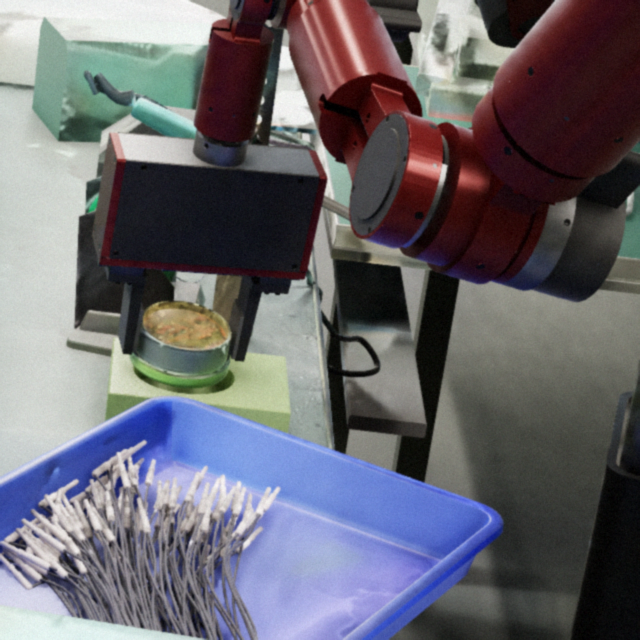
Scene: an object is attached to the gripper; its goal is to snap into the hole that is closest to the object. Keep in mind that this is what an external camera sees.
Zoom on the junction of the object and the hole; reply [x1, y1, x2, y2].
[90, 250, 280, 440]
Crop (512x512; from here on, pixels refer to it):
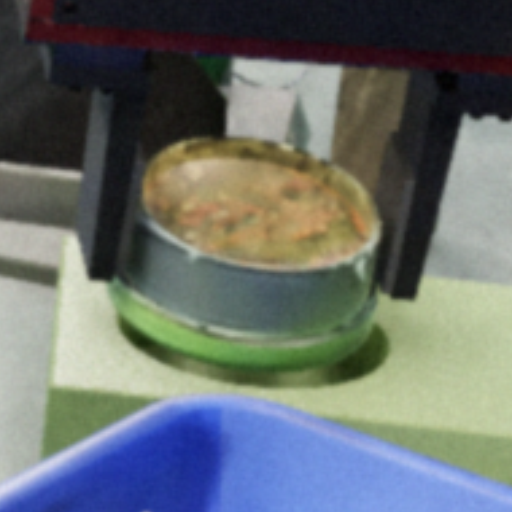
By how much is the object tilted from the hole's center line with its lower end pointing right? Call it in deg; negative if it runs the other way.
-4
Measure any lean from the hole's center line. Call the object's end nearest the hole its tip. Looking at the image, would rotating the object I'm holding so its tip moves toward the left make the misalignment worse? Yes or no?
Yes
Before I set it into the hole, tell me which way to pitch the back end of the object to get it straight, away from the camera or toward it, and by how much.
Away from the camera by 10°
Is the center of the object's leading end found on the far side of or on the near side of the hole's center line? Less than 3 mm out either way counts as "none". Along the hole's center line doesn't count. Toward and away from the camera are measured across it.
far side
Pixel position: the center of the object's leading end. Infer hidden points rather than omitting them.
(238, 298)
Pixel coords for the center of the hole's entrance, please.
(253, 332)
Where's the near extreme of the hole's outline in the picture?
(246, 386)
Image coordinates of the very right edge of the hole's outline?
(390, 349)
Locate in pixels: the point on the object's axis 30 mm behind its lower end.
(257, 206)
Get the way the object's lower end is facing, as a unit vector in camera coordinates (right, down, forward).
[-0.20, 0.83, 0.51]
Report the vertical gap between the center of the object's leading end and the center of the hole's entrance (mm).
7 mm
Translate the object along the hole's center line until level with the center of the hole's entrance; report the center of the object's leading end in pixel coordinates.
(235, 322)
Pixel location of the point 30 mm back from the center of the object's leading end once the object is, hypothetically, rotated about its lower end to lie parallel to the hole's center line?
(251, 196)
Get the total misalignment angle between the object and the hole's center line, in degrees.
11°
